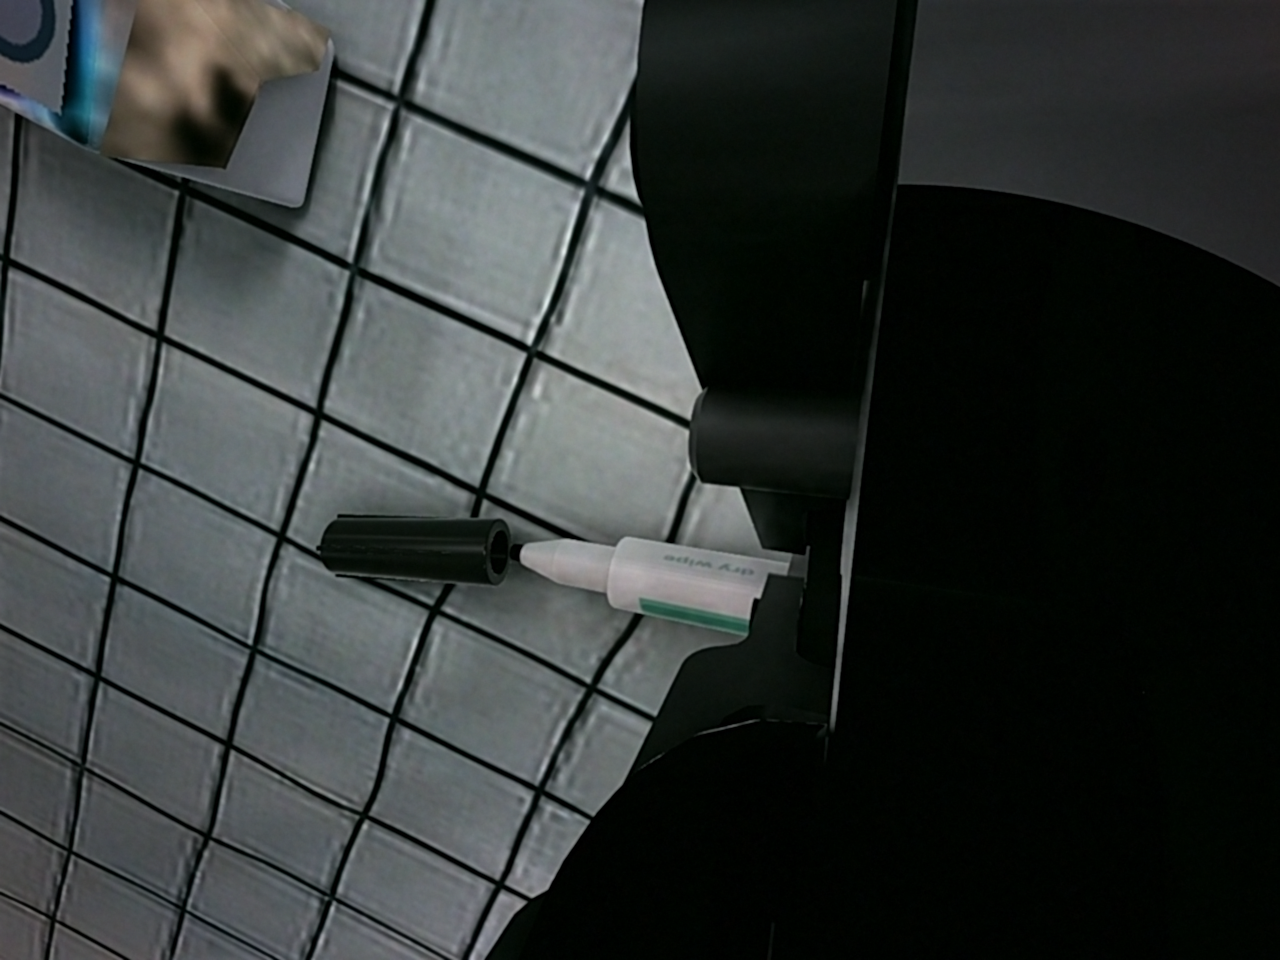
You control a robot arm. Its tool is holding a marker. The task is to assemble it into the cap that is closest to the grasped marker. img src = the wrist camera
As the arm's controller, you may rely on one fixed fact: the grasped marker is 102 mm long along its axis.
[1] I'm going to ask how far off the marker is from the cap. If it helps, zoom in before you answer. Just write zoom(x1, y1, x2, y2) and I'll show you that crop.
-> zoom(430, 430, 630, 630)
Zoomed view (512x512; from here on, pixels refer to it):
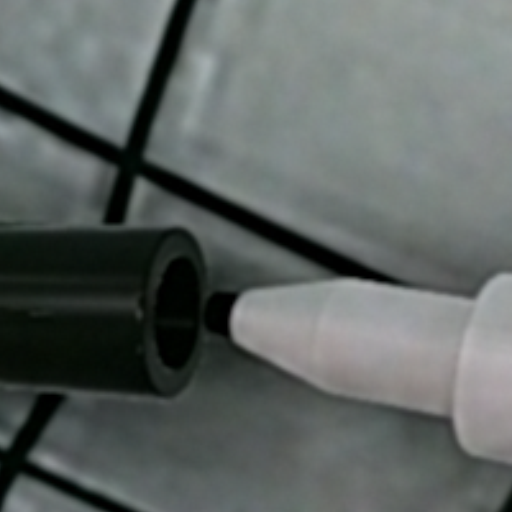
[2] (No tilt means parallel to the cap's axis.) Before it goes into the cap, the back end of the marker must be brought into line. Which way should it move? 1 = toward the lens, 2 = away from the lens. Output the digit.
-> 2
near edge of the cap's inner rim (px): (155, 311)
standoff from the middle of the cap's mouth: 3.6 mm
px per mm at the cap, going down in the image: 11.0
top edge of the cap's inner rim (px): (182, 256)
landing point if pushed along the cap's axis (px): (177, 310)
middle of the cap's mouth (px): (178, 312)
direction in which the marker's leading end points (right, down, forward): [-0.93, -0.12, 0.36]
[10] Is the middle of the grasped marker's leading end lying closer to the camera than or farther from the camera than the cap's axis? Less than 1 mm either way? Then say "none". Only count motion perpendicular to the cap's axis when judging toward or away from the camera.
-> none
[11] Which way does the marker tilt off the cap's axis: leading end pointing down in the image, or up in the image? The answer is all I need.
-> up
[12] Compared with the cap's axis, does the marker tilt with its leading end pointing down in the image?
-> no
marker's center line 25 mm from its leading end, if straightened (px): (484, 322)
